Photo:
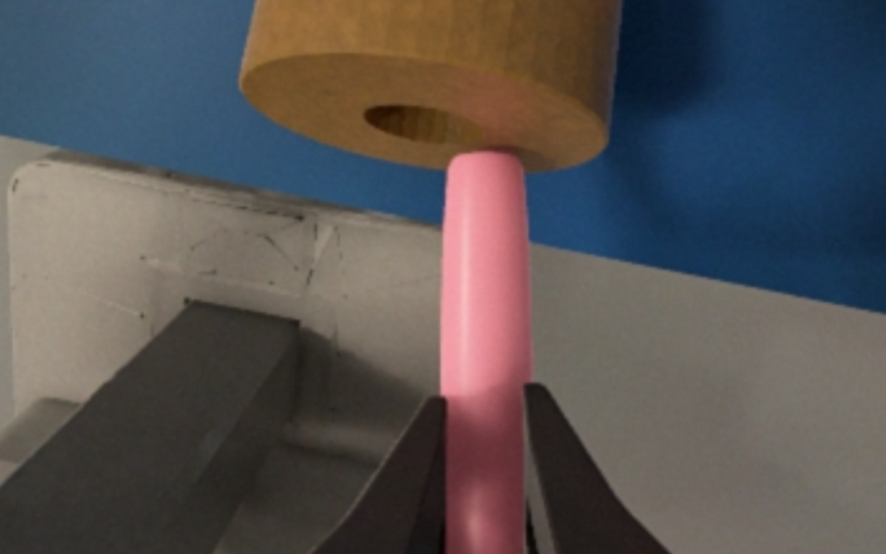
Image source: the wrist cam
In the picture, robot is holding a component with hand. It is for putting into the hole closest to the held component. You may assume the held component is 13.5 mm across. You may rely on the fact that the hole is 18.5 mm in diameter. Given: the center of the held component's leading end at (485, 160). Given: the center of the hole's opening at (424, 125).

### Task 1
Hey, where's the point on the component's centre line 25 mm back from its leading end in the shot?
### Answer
(486, 323)
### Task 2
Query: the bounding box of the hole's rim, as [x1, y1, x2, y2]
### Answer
[362, 104, 485, 144]
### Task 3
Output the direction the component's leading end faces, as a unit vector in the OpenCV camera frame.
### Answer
[0.00, -0.97, 0.23]
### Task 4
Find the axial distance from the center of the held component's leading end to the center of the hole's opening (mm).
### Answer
2.7
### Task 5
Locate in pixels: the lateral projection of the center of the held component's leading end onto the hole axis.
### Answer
(421, 142)
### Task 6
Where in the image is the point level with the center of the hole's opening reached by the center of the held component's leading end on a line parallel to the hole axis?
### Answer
(487, 144)
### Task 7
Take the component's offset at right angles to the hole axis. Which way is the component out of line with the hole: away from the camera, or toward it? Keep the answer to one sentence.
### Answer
It is out of line away from the camera.
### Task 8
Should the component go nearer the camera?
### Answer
Yes
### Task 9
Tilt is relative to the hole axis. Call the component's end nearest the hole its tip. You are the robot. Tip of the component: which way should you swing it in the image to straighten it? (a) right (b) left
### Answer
a
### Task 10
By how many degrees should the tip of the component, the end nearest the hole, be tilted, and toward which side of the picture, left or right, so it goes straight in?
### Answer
8.0° to the right
